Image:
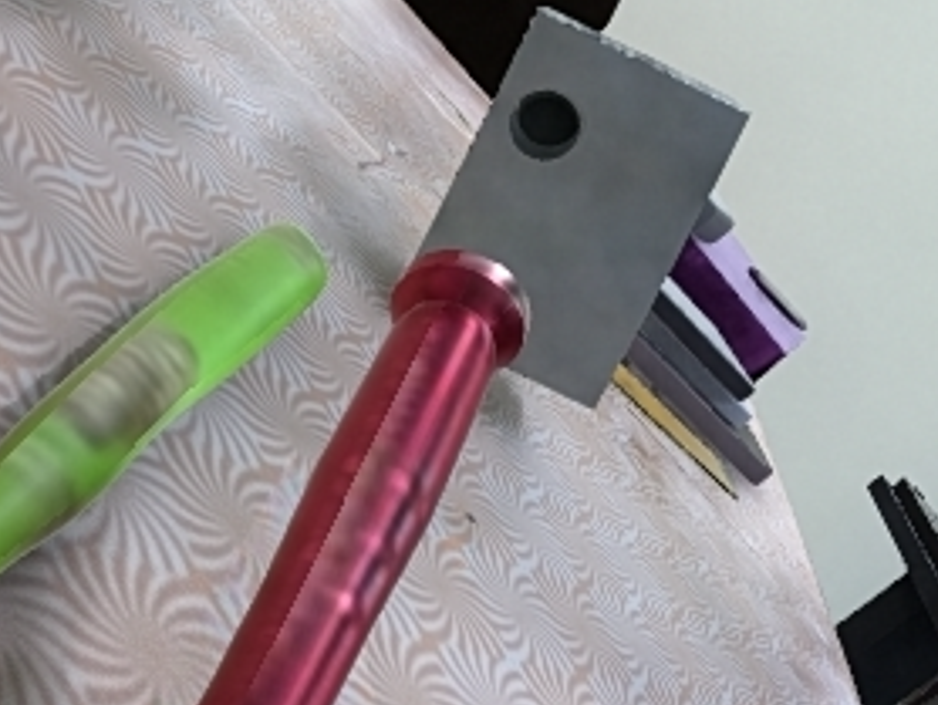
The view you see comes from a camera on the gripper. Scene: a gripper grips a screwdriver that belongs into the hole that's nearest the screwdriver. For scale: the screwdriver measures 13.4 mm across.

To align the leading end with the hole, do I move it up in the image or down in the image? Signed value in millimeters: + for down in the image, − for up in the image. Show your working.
Leading end at (466, 300), hole at (544, 125)
Gap along the axis ≈ 140.0 mm
Pushed straight in, it lands at (539, 138)
Its miss has a component of 12.5 px down in the image
Scale that way ≈ 4.85 px/mm
Offset = 12.5 / 4.85 = 2.6 mm
So: -2.6
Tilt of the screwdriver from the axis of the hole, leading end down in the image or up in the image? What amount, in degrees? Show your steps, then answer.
Leading end at (466, 300)
30 mm back along its center line: (361, 516)
If it were straight, that would be at (423, 393)
The difference has a component of 140.5 px down in the image
At about 11.8 px/mm, that's 140.5 / 11.8 = 11.9 mm
Its tail end leans asin(11.9 / 30) = 23° that way, so its leading end points up in the image
So: Up, 23 degrees
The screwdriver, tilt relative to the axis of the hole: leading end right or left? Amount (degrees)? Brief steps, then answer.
Leading end at (466, 300)
30 mm back along its center line: (361, 516)
If it were straight, that would be at (423, 393)
The difference has a component of 67.4 px left
At about 12.72 px/mm, that's 67.4 / 12.72 = 5.3 mm
Its tail end leans asin(5.3 / 30) = 10° that way, so its leading end points right
So: Right, 10 degrees
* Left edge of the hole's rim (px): (509, 125)
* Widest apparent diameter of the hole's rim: 71 px
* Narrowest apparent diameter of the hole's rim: 70 px
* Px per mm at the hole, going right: 4.9
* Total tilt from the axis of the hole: 26 degrees
